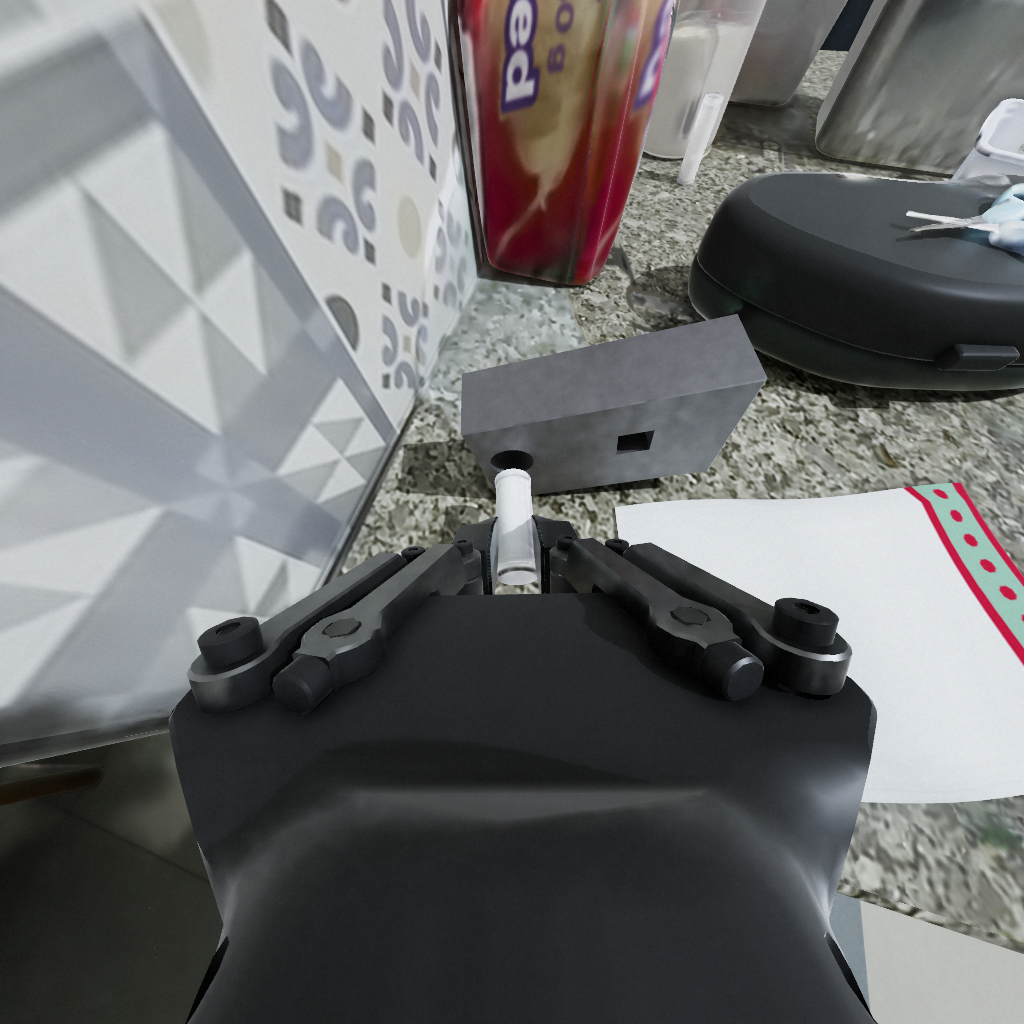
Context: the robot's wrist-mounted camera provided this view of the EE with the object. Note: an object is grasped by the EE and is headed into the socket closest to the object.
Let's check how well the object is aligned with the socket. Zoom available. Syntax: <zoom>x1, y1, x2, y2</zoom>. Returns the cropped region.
<zoom>410, 420, 650, 660</zoom>
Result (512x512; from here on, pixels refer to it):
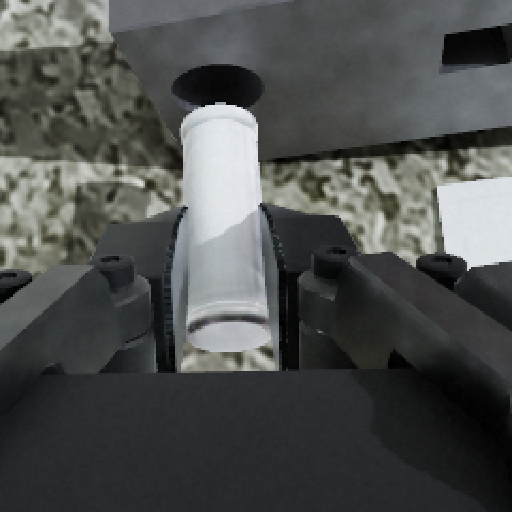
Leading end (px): (219, 127)
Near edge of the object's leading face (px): (217, 102)
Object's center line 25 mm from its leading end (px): (223, 216)
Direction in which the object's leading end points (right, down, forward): [-0.04, -0.84, 0.54]
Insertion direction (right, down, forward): [-0.05, -0.92, 0.39]
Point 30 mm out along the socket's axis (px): (223, 204)
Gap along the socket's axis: 9.8 mm
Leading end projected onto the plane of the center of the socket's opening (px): (217, 92)
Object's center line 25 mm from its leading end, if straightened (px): (224, 224)
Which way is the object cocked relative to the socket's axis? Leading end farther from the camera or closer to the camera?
Farther
